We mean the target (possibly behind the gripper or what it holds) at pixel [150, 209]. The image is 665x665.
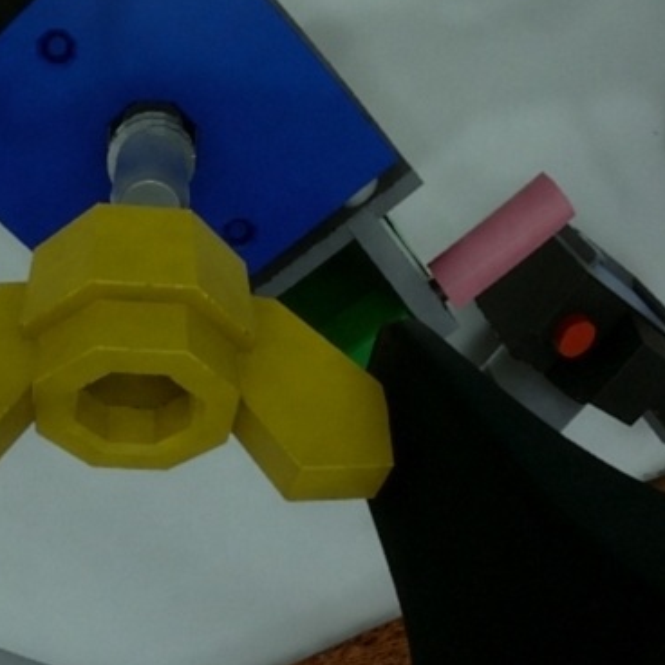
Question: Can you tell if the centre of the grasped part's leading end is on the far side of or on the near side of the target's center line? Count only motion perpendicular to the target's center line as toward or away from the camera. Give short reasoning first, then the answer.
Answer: Leading end at (137,286), target at (150,209)
Gap along the axis ≈ 24.8 mm
Pushed straight on, it lands at (140,219)
Its miss has a component of 10.4 px to the far side
Scale that way ≈ 4.54 px/mm
Offset = 10.4 / 4.54 = 2.3 mm
Final answer: Far side
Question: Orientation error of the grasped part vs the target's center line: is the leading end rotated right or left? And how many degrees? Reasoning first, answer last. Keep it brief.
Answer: Leading end at (137,286)
30 mm back along its center line: (134,434)
If it were straight, that would be at (131,408)
The difference has a component of 3.9 px right
At about 7.54 px/mm, that's 3.9 / 7.54 = 0.5 mm
Its rear end leans asin(0.5 / 30) = 1° that way, so its leading end points left
Final answer: 1° left
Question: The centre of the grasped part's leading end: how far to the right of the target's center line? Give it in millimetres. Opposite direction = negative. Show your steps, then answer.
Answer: Leading end at (137,286), target at (150,209)
Gap along the axis ≈ 24.8 mm
Pushed straight on, it lands at (140,219)
Its miss has a component of 9.0 px left
Scale that way ≈ 5.07 px/mm
Offset = 9.0 / 5.07 = 1.8 mm
Final answer: -1.8
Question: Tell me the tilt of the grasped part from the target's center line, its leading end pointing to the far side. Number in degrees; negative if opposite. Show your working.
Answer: If it were straight, the grasped part would be seen about 33° from end-on
It's seen about 42° from end-on
Its rear end leans 42 - 33 = 9° to the far side, so its leading end points to the near side
Final answer: -9
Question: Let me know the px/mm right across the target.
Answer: 5.1
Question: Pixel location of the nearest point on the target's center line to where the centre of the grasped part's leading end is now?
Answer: (148,275)
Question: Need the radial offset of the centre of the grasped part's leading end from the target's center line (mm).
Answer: 2.9
